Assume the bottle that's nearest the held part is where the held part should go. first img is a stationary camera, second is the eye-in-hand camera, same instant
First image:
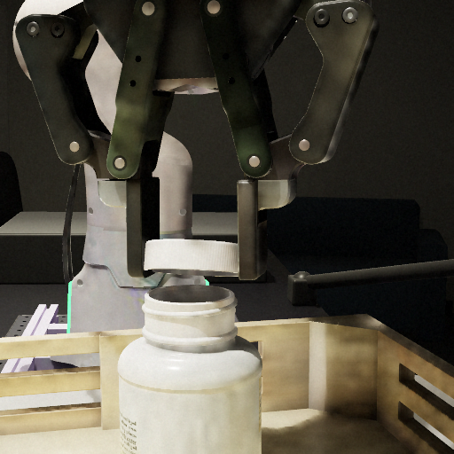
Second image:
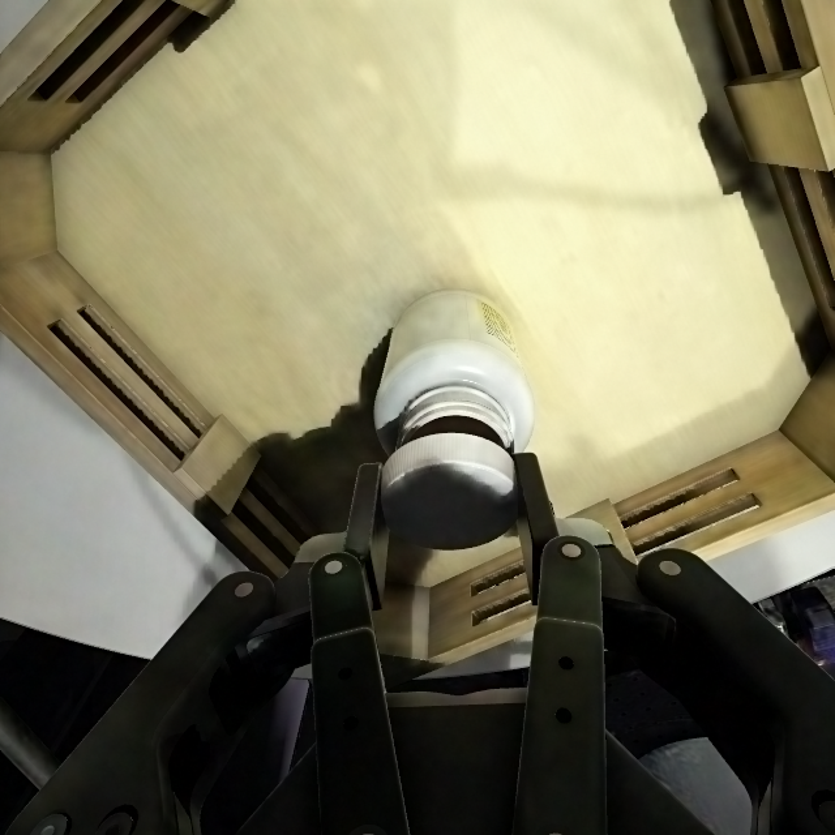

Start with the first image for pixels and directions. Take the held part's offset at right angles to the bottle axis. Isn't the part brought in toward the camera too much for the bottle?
No
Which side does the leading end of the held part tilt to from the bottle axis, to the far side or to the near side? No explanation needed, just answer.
near side
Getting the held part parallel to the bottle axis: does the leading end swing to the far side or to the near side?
far side
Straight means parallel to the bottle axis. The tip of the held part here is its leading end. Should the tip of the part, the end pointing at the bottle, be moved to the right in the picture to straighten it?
Yes
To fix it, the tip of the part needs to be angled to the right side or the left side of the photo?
It needs to be angled to the right side.
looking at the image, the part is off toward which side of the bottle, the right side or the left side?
the right side
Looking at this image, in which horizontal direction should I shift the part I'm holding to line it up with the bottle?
To the left.
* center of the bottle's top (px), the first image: (189,293)
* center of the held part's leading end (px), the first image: (196,272)
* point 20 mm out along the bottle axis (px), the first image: (189,243)
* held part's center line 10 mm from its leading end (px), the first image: (197,247)
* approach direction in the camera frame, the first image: [0.00, 0.99, 0.14]
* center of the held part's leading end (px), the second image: (449,481)
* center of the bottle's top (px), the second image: (455,460)
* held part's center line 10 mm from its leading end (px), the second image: (450,508)
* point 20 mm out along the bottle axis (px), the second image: (456,500)
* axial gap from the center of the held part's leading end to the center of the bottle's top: 8.1 mm
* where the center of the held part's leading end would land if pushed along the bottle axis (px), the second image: (448,466)
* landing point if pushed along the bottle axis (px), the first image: (196,293)
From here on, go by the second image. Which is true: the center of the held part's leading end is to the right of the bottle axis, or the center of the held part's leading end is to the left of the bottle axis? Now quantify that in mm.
left, 2.0 mm
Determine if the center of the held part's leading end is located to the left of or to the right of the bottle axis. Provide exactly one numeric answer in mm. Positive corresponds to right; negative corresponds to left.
-2.0
